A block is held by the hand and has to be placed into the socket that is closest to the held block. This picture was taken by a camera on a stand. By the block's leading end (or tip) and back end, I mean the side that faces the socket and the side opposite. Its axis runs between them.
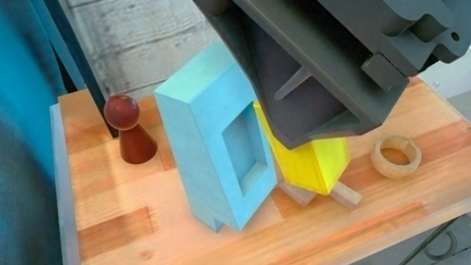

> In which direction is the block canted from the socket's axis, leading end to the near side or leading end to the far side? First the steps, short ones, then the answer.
Leading end at [284, 130]
20 mm back along its center line: [315, 136]
If it were straight, that would be at [316, 140]
The difference has a component of 2.1 px to the near side
At about 0.72 px/mm, that's 2.1 / 0.72 = 2.9 mm
Its back end leans asin(2.9 / 20) = 8° that way, so its leading end points to the far side
So: far side
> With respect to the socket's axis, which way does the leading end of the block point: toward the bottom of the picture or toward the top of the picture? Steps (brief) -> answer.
Leading end at [284, 130]
20 mm back along its center line: [315, 136]
If it were straight, that would be at [316, 140]
The difference has a component of 3.2 px toward the top of the picture
At about 1.92 px/mm, that's 3.2 / 1.92 = 1.7 mm
Its back end leans asin(1.7 / 20) = 5° that way, so its leading end points toward the bottom of the picture
So: down
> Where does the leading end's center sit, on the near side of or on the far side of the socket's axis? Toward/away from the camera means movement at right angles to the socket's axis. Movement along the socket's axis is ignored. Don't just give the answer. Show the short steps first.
Leading end at [284, 130], socket at [247, 152]
Gap along the axis ≈ 28.0 mm
Pushed straight in, it lands at [245, 117]
Its miss has a component of 14.4 px to the near side
Scale that way ≈ 0.86 px/mm
Offset = 14.4 / 0.86 = 16.7 mm
So: near side
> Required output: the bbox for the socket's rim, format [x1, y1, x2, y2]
[221, 99, 268, 197]
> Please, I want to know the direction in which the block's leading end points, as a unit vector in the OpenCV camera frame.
[-0.70, -0.22, 0.68]
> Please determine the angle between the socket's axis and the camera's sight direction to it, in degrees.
59
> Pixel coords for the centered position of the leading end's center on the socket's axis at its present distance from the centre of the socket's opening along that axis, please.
[284, 166]
